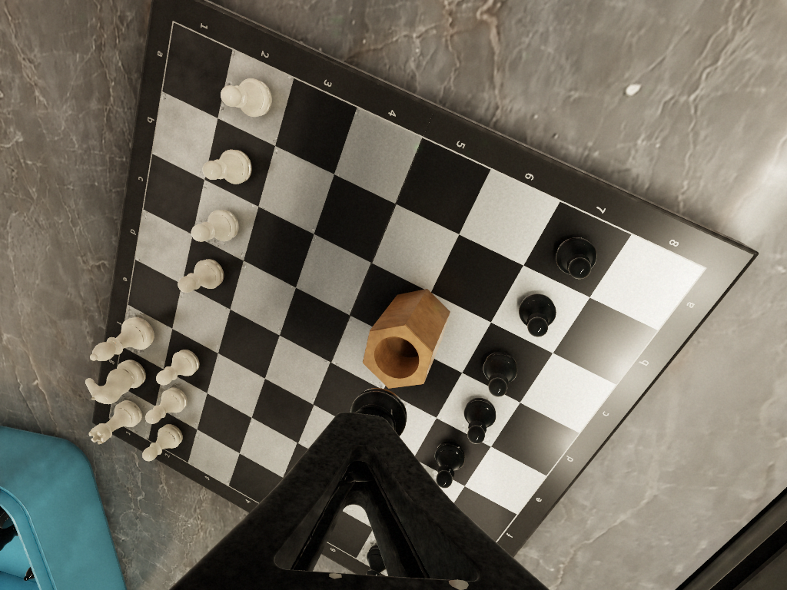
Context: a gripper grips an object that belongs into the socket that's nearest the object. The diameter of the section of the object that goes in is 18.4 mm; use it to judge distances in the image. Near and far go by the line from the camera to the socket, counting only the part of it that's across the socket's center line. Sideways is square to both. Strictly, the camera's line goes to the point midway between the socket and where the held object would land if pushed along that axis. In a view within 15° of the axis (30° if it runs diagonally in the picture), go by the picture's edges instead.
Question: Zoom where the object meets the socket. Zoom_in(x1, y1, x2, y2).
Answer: zoom_in(260, 300, 500, 540)
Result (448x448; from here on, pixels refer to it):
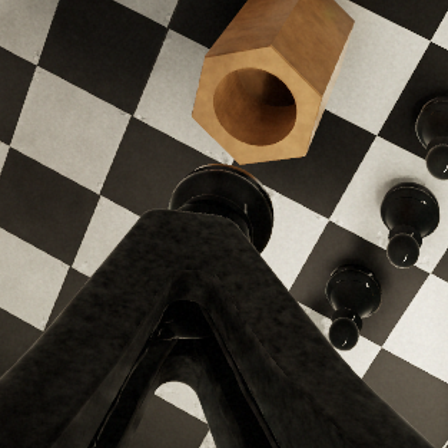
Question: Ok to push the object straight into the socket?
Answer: Not yet. Move the object 4.3 mm left and 4.6 mm away from the camera. Then slide it straight in.
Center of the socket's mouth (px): (254, 107)
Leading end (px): (226, 204)
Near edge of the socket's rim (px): (272, 74)
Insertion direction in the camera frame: [0.27, -0.34, 0.90]
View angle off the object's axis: 38°
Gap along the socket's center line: 40.1 mm
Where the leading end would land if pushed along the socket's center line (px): (280, 101)
